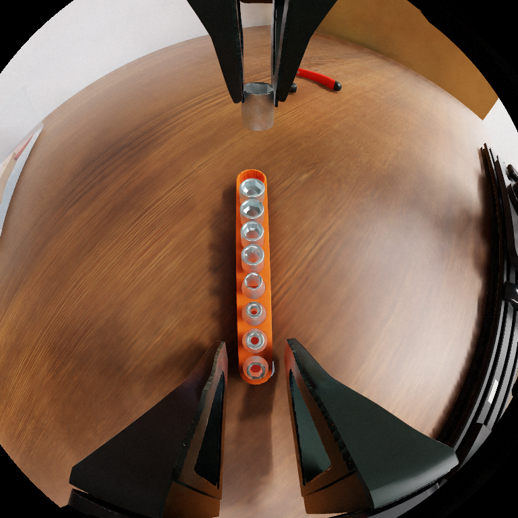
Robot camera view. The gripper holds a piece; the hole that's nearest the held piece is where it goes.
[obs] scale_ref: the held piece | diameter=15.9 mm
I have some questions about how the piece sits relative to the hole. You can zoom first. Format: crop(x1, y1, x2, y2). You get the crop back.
crop(160, 60, 320, 220)
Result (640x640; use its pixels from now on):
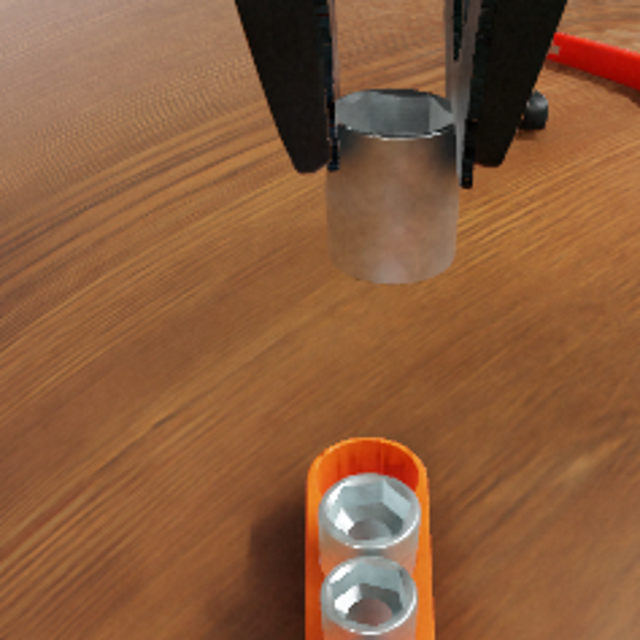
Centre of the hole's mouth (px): (366, 475)
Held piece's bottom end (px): (390, 253)
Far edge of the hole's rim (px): (367, 439)
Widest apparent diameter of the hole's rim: 102 px
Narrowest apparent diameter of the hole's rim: 73 px
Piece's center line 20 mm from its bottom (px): (395, 114)
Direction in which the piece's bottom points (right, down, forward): [-0.03, 0.37, 0.93]
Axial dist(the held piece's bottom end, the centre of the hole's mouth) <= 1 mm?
No
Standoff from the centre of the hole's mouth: 39.8 mm
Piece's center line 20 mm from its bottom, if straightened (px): (394, 113)
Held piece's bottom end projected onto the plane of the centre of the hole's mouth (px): (386, 464)
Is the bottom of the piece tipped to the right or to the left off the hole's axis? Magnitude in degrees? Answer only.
0°
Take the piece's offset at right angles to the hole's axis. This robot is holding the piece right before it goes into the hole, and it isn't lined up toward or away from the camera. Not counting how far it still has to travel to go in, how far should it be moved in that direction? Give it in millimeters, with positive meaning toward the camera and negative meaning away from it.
+2.5 mm
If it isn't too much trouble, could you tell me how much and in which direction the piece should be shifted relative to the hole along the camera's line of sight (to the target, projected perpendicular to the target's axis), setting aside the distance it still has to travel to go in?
2.5 mm toward the camera
